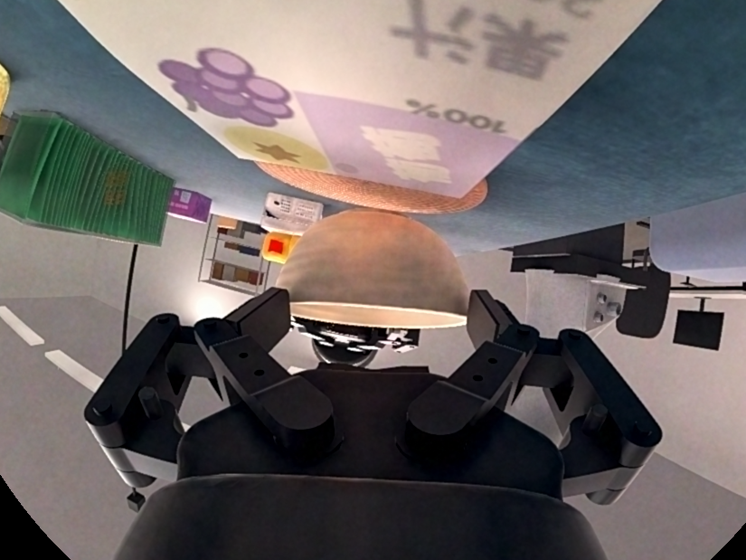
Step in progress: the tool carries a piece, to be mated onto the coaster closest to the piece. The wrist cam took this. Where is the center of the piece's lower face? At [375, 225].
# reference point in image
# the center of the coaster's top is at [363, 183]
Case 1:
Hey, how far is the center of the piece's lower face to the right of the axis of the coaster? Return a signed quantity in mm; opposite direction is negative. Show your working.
Leading end at [375, 225], coaster at [363, 183]
Gap along the axis ≈ 25.8 mm
Pushed straight on, it lands at [383, 186]
Its miss has a component of 20.0 px to the right
Scale that way ≈ 1.57 px/mm
Offset = 20.0 / 1.57 = 12.7 mm
=> 12.7
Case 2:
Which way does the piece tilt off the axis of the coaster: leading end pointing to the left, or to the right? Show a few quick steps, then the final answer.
Leading end at [375, 225]
50 mm back along its center line: [368, 306]
If it were straight, that would be at [360, 305]
The difference has a component of 7.0 px to the right
At about 1.69 px/mm, that's 7.0 / 1.69 = 4.1 mm
Its tail end leans asin(4.1 / 50) = 5° that way, so its leading end points to the left
=> left
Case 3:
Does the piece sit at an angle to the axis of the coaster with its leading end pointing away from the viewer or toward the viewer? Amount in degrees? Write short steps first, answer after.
If it were straight, the piece would be seen about 82° from end-on
It's seen about 67° from end-on
Its tail end leans 82 - 67 = 15° toward the viewer, so its leading end points away from the viewer
=> away, 15°
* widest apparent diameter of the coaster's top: 243 px
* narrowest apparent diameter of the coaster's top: 69 px
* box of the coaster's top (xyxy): [246, 129, 484, 213]
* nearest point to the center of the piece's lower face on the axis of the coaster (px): [355, 222]
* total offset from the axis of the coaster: 13.2 mm
